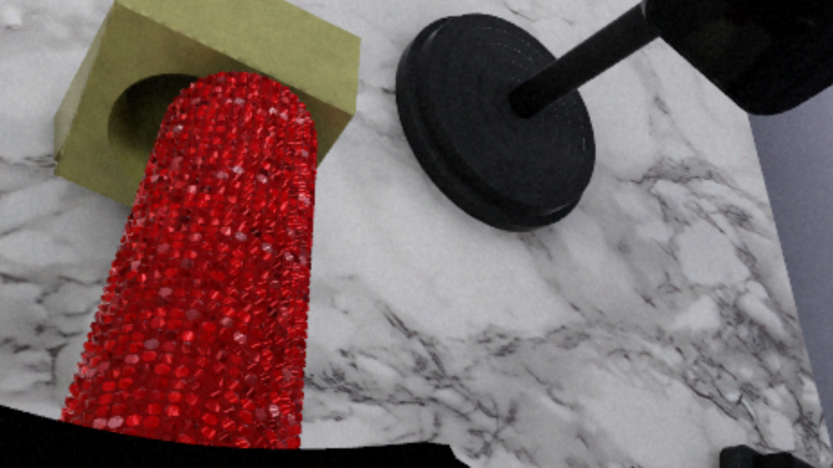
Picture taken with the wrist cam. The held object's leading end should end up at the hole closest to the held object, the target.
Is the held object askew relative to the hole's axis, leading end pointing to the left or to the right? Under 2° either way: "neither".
neither

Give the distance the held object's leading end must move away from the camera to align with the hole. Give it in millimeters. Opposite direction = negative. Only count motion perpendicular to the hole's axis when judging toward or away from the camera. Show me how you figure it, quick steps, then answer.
Leading end at [239, 137], hole at [183, 142]
Gap along the axis ≈ 3.8 mm
Pushed straight in, it lands at [241, 128]
Its miss has a component of 28.6 px nearer to the camera
Scale that way ≈ 3.14 px/mm
Offset = 28.6 / 3.14 = 9.1 mm
=> 9.1

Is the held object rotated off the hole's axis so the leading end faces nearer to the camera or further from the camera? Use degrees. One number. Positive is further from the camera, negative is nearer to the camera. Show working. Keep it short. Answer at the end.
If it were straight, the held object would be seen about 37° from end-on
It's seen about 32° from end-on
Its rear end leans 37 - 32 = 5° nearer to the camera, so its leading end points further from the camera
=> 5
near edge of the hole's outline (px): [198, 76]
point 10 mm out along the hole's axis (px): [175, 165]
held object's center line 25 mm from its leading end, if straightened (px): [225, 201]
